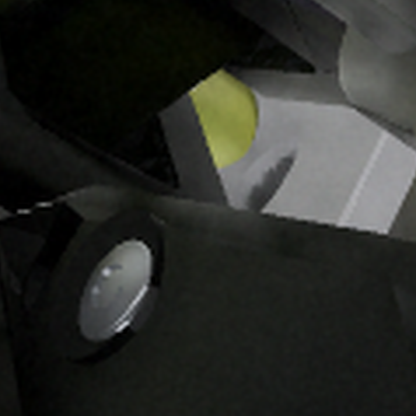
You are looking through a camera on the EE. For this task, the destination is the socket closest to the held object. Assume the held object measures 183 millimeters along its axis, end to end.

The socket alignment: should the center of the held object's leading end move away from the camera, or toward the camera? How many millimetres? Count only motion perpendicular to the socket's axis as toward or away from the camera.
2 mm away
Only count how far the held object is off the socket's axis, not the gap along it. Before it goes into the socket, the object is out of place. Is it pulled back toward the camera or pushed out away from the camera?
Pulled back
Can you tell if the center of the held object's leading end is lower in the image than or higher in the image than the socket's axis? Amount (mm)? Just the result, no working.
4 mm higher
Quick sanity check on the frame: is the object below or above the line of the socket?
Above
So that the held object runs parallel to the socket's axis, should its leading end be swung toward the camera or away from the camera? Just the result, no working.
toward
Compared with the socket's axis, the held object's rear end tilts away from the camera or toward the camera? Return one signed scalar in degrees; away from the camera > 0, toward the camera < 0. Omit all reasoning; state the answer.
-4.4
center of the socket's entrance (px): (256, 187)
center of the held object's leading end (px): (237, 139)
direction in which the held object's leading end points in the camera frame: [0.77, 0.43, 0.48]
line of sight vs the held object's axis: 56.5°
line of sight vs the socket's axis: 59.6°
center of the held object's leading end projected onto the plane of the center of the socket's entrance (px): (281, 163)
